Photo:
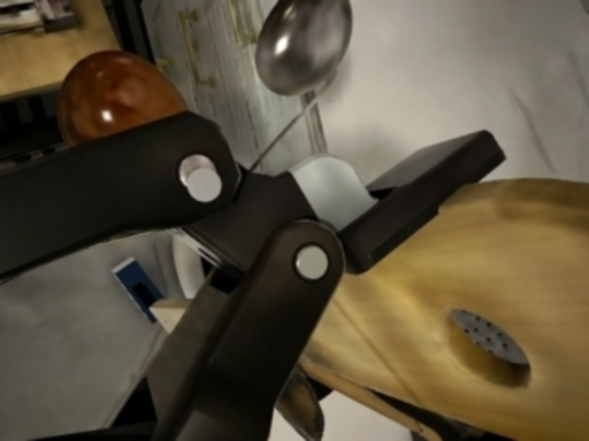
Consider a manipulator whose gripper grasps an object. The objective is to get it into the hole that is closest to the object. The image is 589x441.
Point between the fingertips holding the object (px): [540, 268]
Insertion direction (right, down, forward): [-0.44, 0.02, 0.90]
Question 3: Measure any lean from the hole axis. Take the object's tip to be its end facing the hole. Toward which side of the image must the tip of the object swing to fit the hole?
Right
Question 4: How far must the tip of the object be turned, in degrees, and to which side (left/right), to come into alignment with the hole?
4 degrees, right
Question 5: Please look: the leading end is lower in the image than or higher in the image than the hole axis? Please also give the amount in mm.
1.0 mm higher
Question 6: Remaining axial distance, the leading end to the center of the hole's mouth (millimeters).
Hard to tell when looking along the axis: about 83 to 129 mm. A look from the side would help.
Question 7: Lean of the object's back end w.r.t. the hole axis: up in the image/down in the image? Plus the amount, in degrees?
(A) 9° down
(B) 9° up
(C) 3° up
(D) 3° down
B
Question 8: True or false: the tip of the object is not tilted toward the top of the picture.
True
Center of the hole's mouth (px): [145, 295]
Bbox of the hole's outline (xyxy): [131, 280, 159, 311]
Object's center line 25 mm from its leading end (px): [173, 317]
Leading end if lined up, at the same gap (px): [172, 318]
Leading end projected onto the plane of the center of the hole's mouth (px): [139, 294]
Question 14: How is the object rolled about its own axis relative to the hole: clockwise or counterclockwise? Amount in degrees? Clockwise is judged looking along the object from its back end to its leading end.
1° counterclockwise
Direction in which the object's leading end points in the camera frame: [-0.49, 0.18, 0.85]
